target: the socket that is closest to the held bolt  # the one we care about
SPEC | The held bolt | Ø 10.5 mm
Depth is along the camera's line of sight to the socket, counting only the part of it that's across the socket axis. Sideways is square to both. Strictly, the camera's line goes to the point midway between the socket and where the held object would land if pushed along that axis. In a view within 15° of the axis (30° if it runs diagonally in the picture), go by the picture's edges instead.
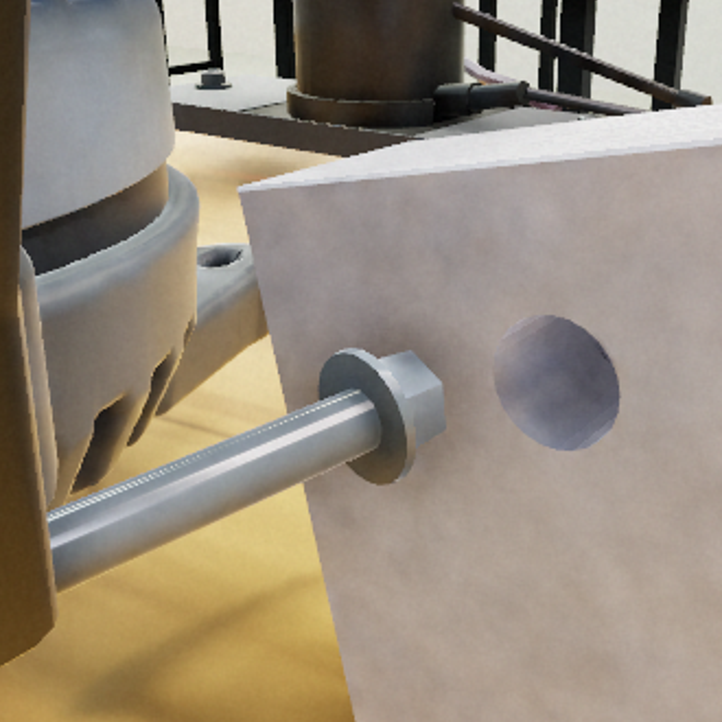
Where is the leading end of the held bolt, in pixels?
(421, 393)

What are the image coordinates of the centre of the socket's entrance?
(554, 384)

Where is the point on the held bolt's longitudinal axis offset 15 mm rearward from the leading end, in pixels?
(258, 463)

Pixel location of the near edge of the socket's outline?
(606, 352)

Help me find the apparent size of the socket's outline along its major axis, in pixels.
145

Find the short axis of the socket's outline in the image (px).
117

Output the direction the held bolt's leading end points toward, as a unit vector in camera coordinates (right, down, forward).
[0.73, -0.30, 0.62]

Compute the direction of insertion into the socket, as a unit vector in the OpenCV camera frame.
[0.57, -0.31, 0.76]

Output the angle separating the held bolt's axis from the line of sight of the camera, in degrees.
54

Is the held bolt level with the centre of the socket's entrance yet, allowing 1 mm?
No

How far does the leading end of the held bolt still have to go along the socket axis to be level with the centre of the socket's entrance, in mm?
9 mm

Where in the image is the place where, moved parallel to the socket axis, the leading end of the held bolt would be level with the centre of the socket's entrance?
(486, 355)

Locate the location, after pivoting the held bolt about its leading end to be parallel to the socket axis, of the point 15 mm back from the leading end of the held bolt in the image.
(288, 470)

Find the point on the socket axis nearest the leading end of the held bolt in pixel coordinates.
(492, 426)

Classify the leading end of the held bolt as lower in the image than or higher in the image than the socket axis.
Higher

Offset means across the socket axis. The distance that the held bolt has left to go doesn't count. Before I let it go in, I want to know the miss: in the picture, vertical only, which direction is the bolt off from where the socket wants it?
Up

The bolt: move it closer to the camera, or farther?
Closer

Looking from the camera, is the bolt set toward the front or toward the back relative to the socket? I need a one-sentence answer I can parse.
It is set toward the back.

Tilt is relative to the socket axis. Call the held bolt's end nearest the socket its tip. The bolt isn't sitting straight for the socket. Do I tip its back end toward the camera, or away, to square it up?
Toward

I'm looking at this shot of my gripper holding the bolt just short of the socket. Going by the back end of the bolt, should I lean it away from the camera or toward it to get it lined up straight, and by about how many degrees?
Toward the camera, 11°
